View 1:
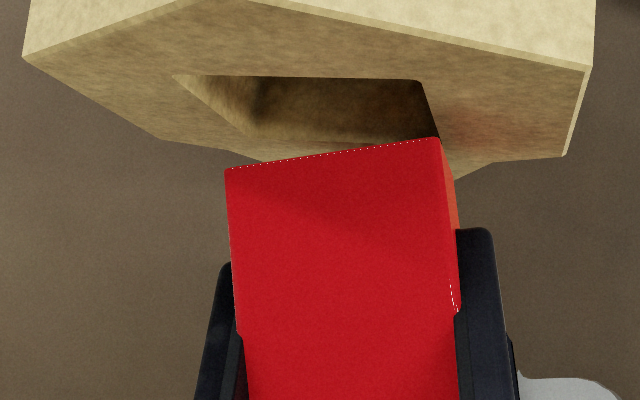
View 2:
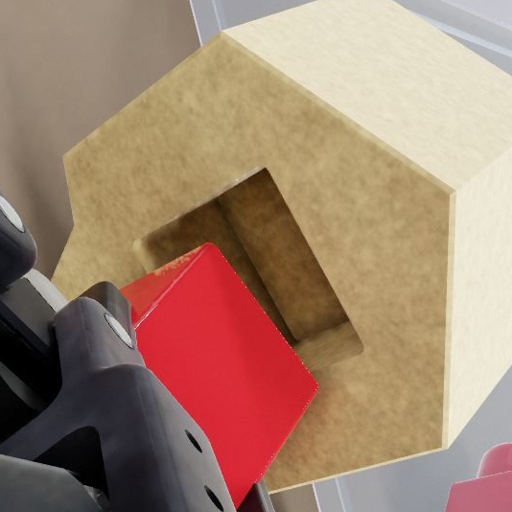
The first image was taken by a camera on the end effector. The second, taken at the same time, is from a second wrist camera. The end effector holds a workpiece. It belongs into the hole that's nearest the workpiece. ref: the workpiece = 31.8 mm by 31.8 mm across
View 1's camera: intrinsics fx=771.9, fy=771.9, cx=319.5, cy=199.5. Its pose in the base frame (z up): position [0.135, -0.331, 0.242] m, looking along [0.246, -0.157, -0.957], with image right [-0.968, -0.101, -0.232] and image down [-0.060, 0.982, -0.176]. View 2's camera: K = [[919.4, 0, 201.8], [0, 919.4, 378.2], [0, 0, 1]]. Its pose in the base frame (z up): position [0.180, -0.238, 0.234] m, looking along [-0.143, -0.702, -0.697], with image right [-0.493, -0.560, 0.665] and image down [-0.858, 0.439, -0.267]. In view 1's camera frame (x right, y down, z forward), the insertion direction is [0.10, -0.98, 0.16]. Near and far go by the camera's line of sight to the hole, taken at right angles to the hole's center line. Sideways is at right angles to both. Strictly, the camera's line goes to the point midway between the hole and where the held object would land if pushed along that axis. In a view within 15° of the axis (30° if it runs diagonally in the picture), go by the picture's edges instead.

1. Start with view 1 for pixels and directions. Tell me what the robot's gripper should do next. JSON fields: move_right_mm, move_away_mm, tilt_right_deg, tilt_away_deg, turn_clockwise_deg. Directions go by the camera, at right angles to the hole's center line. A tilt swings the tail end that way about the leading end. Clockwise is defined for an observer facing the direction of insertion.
{"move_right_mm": -5.4, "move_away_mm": -4.7, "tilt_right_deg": -12, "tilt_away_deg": 1, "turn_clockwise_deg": 0}
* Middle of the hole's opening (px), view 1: (319,113)
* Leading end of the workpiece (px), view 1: (347,171)
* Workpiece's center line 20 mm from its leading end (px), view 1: (361,295)
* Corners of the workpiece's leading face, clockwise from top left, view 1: (220,168), (438,134), (452,174), (280,198)
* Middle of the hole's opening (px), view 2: (241,294)
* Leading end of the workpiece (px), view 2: (206,342)
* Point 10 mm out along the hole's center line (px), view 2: (210,316)
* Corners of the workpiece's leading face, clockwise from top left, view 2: (99,299), (212,238), (323,388), (201,426)
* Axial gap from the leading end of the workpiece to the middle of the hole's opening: 7.7 mm
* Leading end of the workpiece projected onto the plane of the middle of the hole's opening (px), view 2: (230,324)
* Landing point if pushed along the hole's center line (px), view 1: (352,125)
